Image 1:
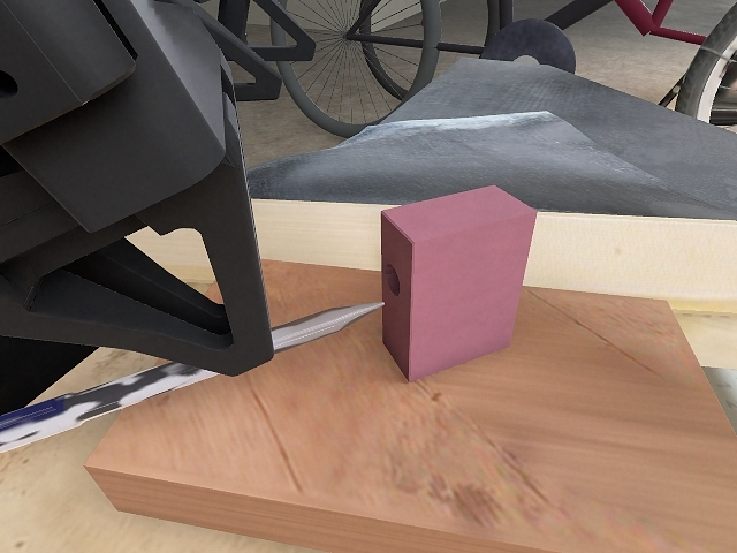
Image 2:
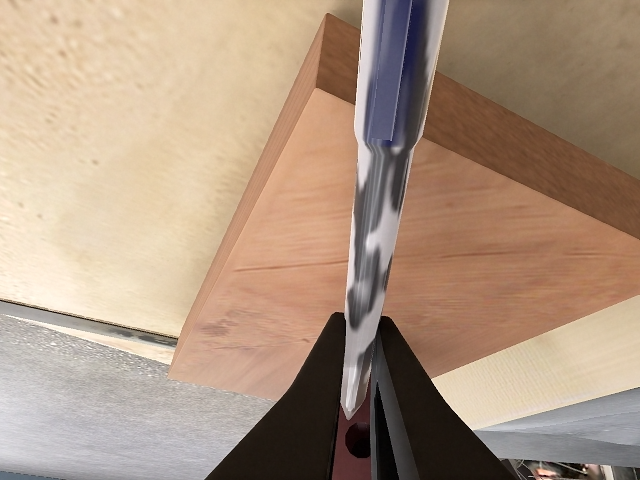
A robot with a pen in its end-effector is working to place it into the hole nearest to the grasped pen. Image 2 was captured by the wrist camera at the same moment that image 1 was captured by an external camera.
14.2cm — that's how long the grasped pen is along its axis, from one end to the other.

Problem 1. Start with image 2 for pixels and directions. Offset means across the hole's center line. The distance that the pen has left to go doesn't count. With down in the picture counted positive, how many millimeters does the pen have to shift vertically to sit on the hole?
5.3 mm
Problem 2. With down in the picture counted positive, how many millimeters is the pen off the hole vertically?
-5.3 mm
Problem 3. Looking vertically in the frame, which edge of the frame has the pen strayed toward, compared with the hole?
The top edge
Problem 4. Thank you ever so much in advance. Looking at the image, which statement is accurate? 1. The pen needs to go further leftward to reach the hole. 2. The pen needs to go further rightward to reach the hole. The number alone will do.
2
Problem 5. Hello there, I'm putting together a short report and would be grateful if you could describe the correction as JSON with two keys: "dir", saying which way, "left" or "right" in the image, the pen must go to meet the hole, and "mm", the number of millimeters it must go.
{"dir": "right", "mm": 3.5}
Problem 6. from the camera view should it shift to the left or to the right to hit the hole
to the right
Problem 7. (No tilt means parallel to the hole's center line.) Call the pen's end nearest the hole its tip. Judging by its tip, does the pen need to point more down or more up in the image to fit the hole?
up
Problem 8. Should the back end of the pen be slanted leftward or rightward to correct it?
It should be slanted leftward.
